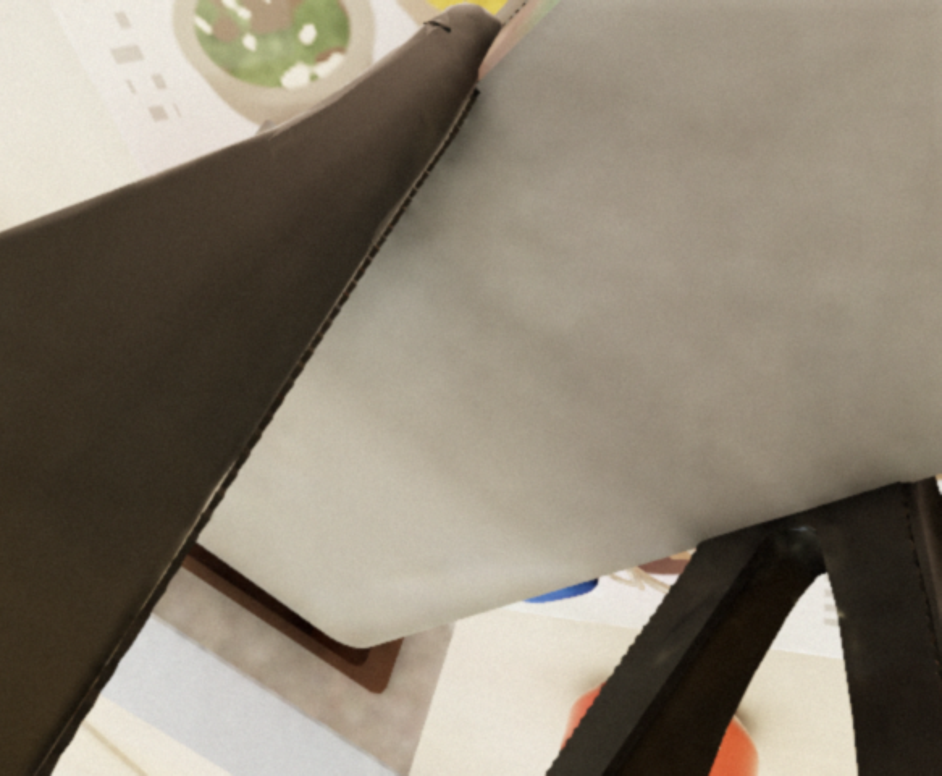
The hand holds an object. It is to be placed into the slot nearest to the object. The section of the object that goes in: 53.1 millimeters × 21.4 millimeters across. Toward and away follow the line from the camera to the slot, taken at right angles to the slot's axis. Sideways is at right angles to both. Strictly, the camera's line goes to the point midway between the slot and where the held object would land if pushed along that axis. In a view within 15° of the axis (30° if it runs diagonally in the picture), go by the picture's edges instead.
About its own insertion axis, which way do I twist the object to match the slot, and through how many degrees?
Counterclockwise, through 2 degrees.
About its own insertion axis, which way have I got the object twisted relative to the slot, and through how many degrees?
Clockwise, through 2 degrees.
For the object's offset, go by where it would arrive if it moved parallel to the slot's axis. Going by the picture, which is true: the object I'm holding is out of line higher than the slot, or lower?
higher
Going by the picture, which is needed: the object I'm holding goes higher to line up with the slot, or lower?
lower
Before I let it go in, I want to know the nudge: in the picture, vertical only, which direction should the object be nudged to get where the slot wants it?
Down
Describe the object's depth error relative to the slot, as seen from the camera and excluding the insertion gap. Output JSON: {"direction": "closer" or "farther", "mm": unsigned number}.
{"direction": "closer", "mm": 2}
